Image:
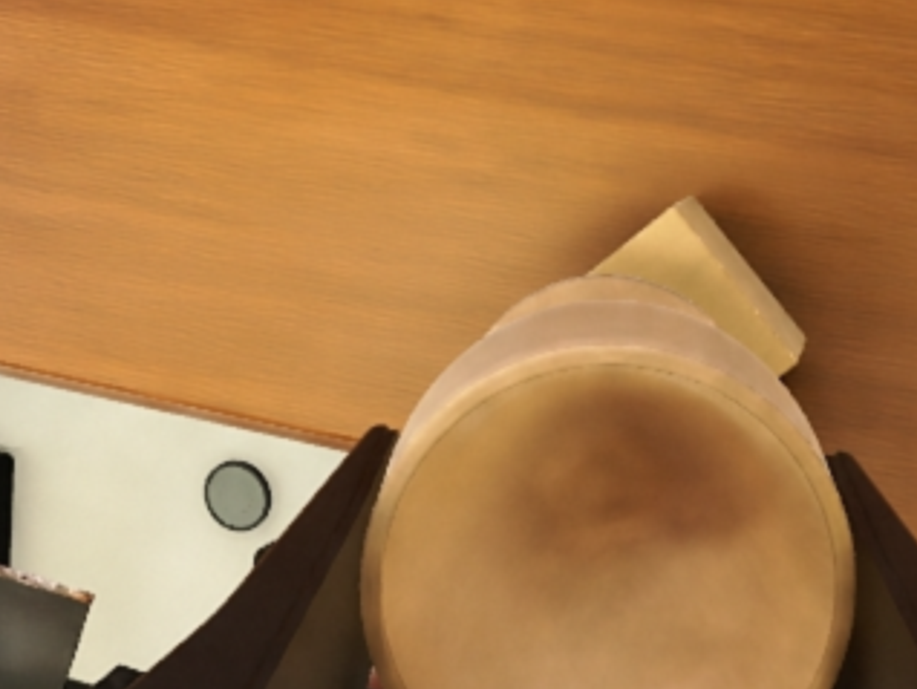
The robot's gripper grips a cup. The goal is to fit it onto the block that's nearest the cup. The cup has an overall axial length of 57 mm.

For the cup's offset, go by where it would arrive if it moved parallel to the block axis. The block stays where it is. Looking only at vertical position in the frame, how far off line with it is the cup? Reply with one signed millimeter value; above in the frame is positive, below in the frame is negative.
-9 mm

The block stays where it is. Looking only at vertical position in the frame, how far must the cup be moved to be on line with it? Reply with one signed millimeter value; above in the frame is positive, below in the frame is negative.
+9 mm

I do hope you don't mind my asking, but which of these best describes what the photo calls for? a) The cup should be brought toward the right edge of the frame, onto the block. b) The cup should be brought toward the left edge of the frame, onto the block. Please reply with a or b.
a

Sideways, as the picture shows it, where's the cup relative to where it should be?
Too far left

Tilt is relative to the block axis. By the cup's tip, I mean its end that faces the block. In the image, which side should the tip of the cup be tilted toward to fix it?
Right
